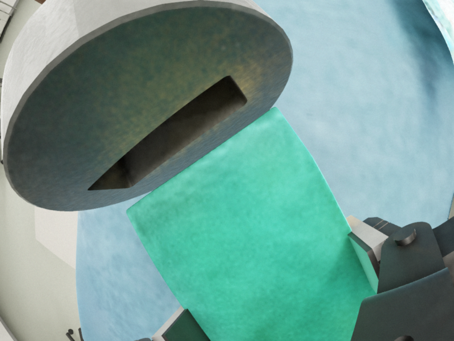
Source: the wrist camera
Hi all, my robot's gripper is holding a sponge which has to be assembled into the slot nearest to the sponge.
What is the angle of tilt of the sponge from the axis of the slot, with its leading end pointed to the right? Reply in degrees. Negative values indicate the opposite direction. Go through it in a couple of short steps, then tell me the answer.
Leading end at (203, 162)
50 mm back along its center line: (270, 274)
If it were straight, that would be at (268, 276)
The difference has a component of 1.8 px to the right
At about 2.65 px/mm, that's 1.8 / 2.65 = 0.7 mm
Its rear end leans asin(0.7 / 50) = 1° that way, so its leading end points to the left
Final answer: -1
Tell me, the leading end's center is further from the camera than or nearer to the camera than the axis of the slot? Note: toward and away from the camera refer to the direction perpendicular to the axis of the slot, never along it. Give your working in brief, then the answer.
Leading end at (203, 162), slot at (165, 144)
Gap along the axis ≈ 12.4 mm
Pushed straight in, it lands at (188, 136)
Its miss has a component of 4.1 px further from the camera
Scale that way ≈ 0.99 px/mm
Offset = 4.1 / 0.99 = 4.1 mm
Final answer: further
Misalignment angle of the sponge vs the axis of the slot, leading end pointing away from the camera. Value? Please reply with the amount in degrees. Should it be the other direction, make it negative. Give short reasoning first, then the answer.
If it were straight, the sponge would be seen about 75° from end-on
It's seen about 76° from end-on
Its rear end leans 76 - 75 = 1° further from the camera, so its leading end points nearer to the camera
Final answer: -1
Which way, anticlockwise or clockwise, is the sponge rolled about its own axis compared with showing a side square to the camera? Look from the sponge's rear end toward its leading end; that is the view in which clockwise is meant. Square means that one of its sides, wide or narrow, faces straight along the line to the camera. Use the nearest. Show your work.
Across its leading end, its midline runs from (142, 204) to (278, 113)
Square to the camera, that would run from (131, 205) to (276, 121)
So it's rolled about 16° anticlockwise
Final answer: anticlockwise
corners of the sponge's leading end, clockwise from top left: (123, 208), (276, 102), (279, 121), (158, 201)
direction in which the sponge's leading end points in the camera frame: [-0.51, -0.85, 0.16]
